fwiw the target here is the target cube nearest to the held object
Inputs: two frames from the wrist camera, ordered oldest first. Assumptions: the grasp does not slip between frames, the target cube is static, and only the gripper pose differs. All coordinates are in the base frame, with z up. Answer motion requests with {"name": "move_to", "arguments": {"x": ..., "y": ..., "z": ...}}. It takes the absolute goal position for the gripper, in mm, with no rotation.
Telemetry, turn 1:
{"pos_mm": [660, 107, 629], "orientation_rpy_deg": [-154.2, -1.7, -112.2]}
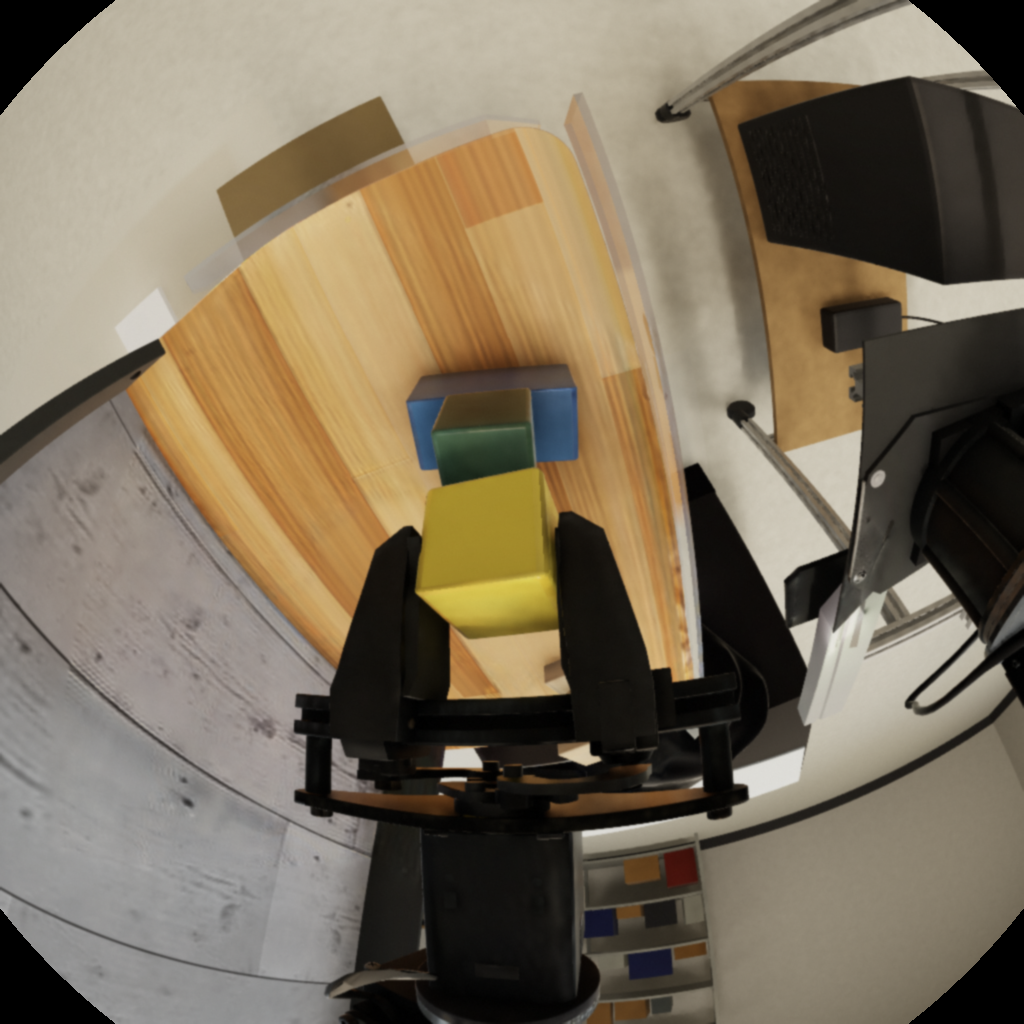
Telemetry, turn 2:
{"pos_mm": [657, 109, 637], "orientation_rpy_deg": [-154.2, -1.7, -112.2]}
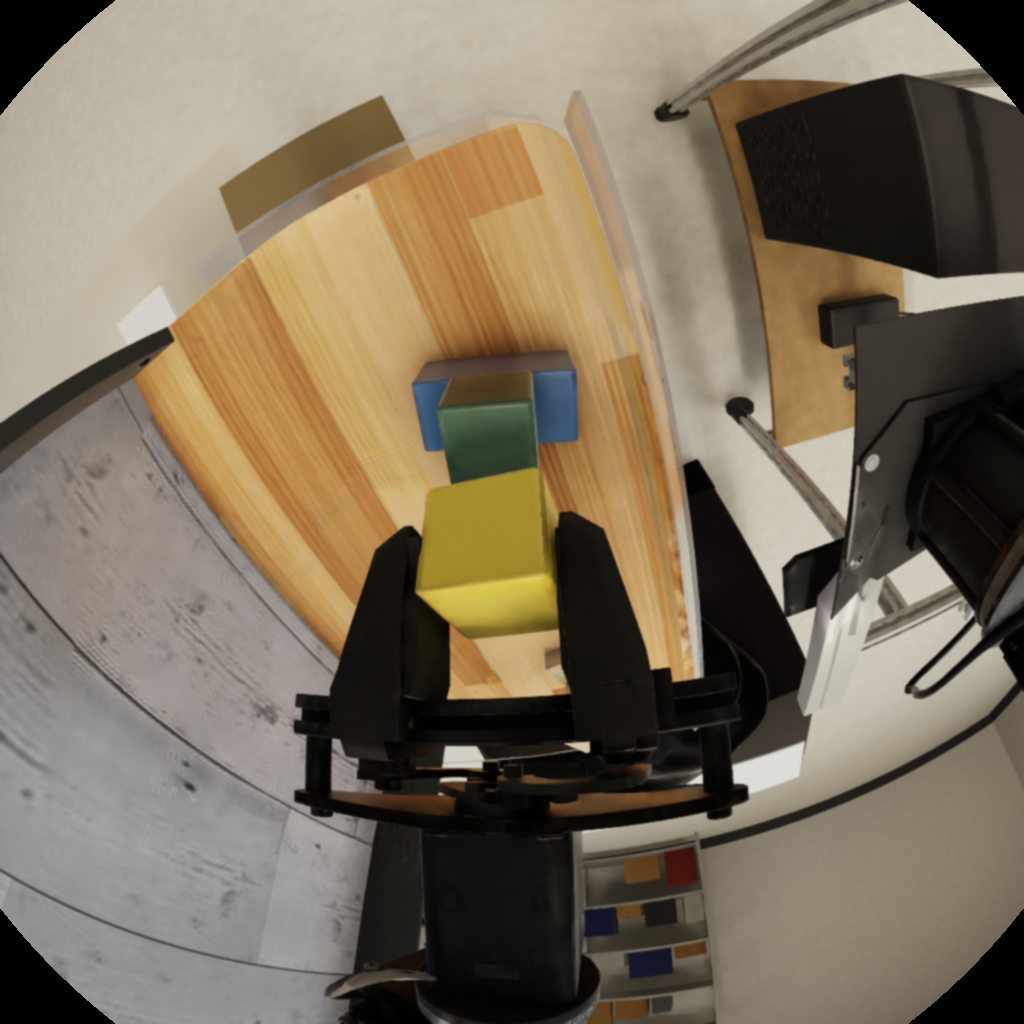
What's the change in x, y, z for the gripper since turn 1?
[-3, 2, 8]
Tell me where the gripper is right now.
[657, 109, 637]
